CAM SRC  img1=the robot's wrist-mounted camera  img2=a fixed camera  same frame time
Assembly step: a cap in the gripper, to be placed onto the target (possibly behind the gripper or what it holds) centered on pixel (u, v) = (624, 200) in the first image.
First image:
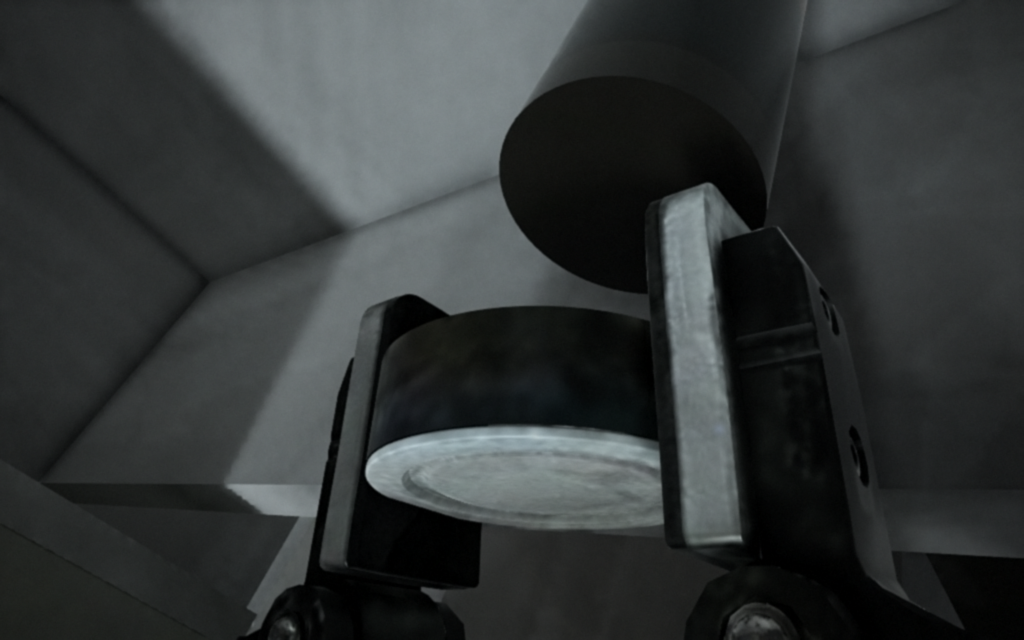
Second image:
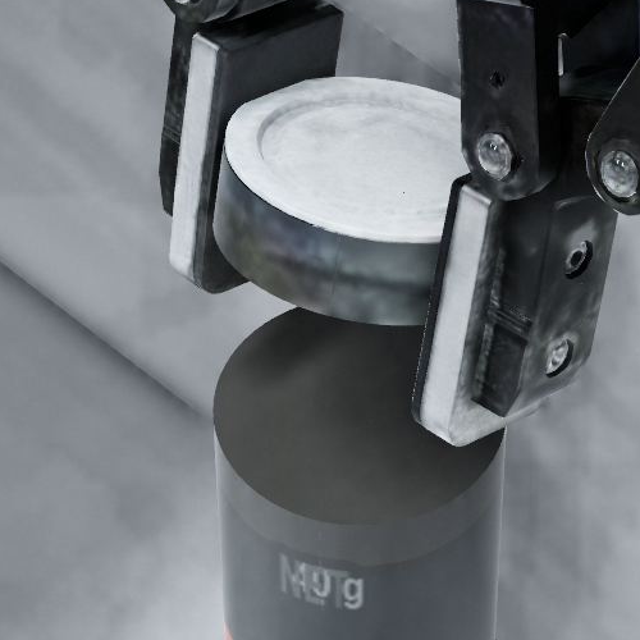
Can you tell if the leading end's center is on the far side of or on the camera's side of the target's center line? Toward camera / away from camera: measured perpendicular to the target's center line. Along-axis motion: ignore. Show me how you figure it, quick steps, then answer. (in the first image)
The first image: leading end at [549, 386], target at [624, 200]
The second image: leading end at [368, 241], target at [360, 407]
Let g be the gap along the axis, d the offset away from the first image's camera, and s the offset to the right in the first image
s ≈ -0.3 mm
In the first image it looks 23.7 mm out along the axis: 0.66 g + 0.75 d = 23.7
In the second image it looks 1.0 mm across the axis (right is positive): 1.0 d - 0.03 s = 1.0
Solving: g = 34.8 mm, d = 1.0 mm
Answer: Far side
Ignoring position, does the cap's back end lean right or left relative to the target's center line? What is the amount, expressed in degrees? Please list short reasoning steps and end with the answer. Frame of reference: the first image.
Leading end at [549, 386]
10 mm back along its center line: [546, 467]
If it were straight, that would be at [521, 456]
The difference has a component of 27.3 px right
At about 8.9 px/mm, that's 27.3 / 8.9 = 3.1 mm
Its back end leans asin(3.1 / 10) = 18° that way, so its leading end points left
Answer: 18 degrees right
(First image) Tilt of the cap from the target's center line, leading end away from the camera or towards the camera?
Towards
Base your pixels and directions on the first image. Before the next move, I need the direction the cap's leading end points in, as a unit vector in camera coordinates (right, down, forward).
[0.06, -0.89, 0.46]
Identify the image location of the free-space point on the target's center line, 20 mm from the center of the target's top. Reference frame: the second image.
[360, 313]
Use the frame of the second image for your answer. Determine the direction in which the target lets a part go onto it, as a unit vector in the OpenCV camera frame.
[0.00, 0.60, 0.80]
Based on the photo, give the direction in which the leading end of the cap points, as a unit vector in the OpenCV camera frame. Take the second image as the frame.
[-0.13, 0.81, 0.57]
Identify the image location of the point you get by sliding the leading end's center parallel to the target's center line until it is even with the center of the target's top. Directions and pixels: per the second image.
[367, 409]
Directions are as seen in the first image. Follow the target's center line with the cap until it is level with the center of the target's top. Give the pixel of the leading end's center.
[621, 204]
